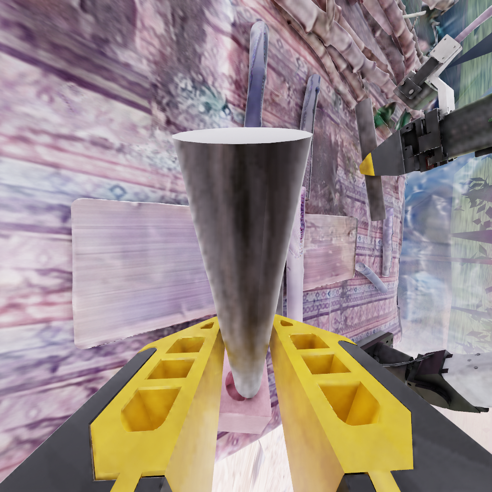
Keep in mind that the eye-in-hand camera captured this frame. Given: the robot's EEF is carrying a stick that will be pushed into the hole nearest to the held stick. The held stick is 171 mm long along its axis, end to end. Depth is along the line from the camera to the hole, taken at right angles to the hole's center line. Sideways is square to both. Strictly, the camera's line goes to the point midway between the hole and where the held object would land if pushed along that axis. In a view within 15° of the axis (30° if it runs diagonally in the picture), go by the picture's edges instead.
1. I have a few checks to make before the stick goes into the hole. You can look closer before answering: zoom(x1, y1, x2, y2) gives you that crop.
zoom(200, 300, 350, 450)
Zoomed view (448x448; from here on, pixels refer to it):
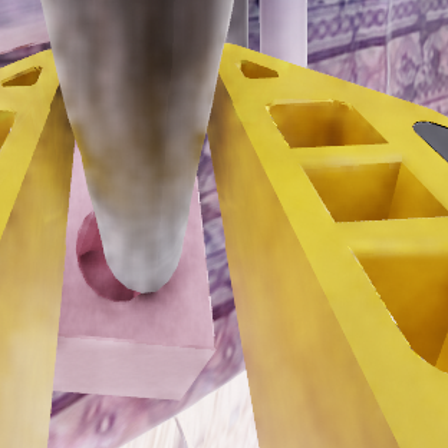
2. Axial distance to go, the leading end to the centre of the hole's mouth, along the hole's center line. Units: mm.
5.8 mm
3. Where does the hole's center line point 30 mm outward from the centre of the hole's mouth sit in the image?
[141, 189]
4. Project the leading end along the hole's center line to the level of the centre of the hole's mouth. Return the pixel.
[138, 250]
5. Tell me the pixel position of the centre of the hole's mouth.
[117, 247]
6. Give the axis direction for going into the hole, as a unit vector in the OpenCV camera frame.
[-0.22, 0.87, 0.44]
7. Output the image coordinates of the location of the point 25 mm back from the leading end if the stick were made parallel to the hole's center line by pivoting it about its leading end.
[165, 190]
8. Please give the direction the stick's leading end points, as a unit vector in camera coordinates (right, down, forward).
[0.01, 0.77, 0.64]
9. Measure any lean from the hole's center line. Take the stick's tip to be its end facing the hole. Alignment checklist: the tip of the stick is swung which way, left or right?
right
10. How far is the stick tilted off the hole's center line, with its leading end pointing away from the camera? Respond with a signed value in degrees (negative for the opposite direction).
18
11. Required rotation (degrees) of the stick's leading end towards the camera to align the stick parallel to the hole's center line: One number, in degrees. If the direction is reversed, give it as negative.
18
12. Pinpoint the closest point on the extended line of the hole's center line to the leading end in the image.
[121, 237]
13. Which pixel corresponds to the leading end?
[142, 240]
